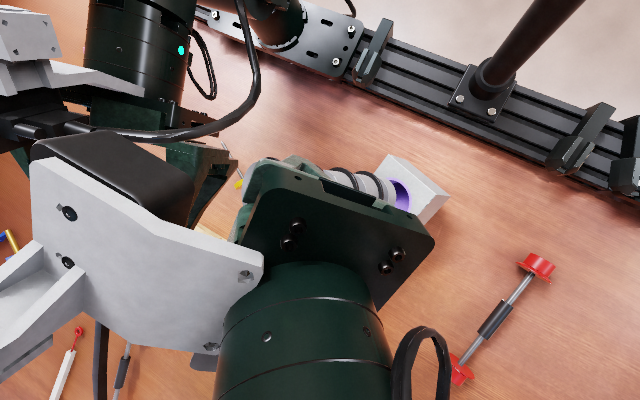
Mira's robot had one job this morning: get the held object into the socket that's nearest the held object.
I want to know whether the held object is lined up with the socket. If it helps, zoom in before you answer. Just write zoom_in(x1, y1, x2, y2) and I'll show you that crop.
zoom_in(330, 160, 430, 260)
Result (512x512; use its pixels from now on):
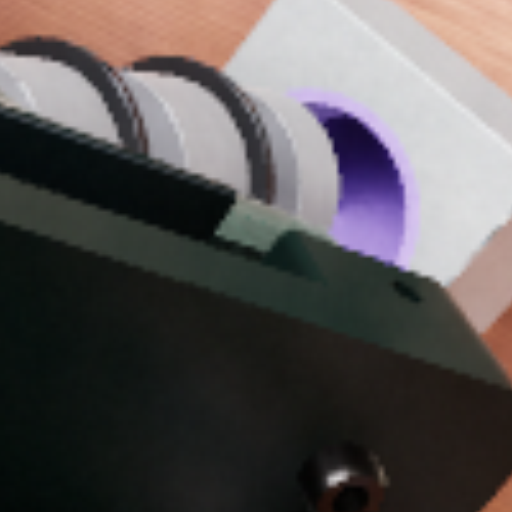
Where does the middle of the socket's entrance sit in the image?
(299, 212)
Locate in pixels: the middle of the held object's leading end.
(249, 188)
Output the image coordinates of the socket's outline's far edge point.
(202, 206)
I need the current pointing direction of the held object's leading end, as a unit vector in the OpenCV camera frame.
[0.71, 0.01, 0.70]
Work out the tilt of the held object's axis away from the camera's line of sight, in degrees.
34 deg
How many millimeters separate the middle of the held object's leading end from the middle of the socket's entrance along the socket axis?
18 mm
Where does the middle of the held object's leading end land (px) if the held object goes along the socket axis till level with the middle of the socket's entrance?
(296, 191)
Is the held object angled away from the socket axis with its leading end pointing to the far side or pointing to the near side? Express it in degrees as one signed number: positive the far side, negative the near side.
-4
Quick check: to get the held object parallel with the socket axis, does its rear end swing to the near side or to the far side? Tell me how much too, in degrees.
Near side, 4 deg
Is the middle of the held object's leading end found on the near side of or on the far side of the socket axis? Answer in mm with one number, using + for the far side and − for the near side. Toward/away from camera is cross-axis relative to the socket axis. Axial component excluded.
1
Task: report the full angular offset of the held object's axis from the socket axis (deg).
4 deg
